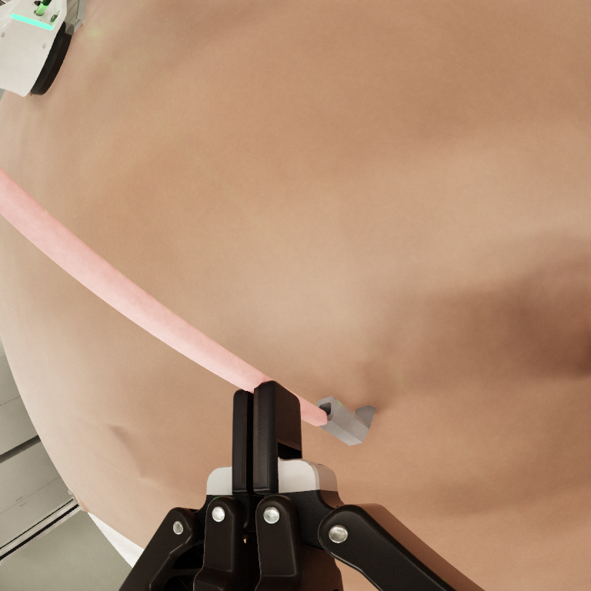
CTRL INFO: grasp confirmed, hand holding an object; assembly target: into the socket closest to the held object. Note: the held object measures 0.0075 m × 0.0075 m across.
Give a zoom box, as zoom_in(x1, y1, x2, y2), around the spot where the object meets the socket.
zoom_in(260, 370, 360, 470)
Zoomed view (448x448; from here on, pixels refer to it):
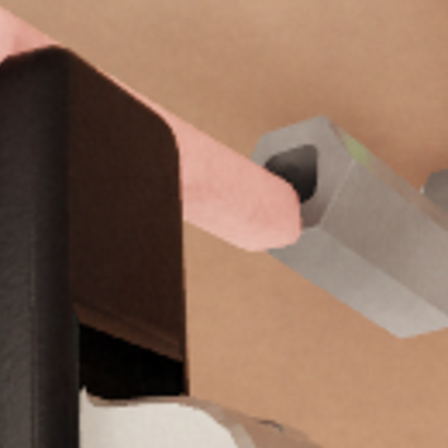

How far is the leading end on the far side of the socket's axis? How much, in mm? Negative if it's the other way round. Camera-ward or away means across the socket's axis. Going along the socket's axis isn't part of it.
-3.9

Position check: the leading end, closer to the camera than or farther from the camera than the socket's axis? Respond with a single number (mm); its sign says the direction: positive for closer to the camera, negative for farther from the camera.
3.9
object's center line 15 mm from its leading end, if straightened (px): (196, 165)
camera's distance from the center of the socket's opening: 16.3 cm
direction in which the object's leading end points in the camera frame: [0.45, 0.54, 0.71]
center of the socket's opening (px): (289, 178)
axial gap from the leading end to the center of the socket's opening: 1.3 mm
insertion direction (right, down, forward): [0.62, 0.65, 0.44]
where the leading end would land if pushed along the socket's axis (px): (282, 225)
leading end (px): (276, 221)

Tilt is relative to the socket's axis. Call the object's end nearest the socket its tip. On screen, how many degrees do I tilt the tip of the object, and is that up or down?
3°, down

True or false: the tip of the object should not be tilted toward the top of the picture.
True

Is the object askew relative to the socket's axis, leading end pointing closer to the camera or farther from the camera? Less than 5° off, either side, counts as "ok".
farther
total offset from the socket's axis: 6.3 mm
